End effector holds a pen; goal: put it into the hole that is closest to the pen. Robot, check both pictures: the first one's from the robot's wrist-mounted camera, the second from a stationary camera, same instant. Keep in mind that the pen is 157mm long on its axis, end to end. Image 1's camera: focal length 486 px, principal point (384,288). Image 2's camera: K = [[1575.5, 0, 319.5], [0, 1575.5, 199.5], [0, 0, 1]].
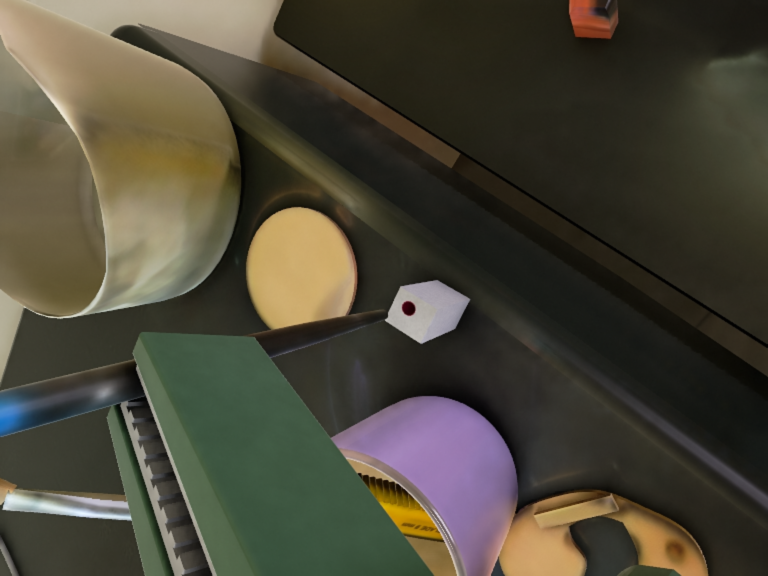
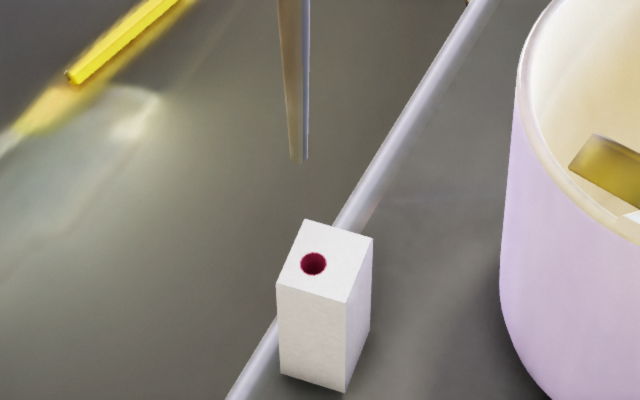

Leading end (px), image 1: (384,314)
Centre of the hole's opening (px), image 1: (408,308)
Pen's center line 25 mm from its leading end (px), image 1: (348,323)
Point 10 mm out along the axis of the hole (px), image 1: (398,311)
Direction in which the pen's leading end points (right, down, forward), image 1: [0.47, -0.07, 0.88]
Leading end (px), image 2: (299,159)
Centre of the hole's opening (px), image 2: (313,263)
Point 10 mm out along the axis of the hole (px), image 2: (312,240)
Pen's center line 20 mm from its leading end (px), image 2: (296,102)
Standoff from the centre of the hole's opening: 33.6 mm
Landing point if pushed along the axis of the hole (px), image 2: (301,243)
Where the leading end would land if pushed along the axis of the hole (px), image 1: (421,304)

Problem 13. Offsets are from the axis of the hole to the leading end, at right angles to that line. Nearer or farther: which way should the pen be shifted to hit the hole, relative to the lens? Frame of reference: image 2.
Nearer

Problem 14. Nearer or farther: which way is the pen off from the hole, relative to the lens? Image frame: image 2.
Farther

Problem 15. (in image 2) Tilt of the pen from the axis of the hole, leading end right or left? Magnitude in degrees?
0°

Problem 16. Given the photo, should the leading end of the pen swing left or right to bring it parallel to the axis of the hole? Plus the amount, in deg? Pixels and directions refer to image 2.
0°

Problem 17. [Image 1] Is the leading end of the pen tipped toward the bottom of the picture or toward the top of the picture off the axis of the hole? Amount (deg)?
0°
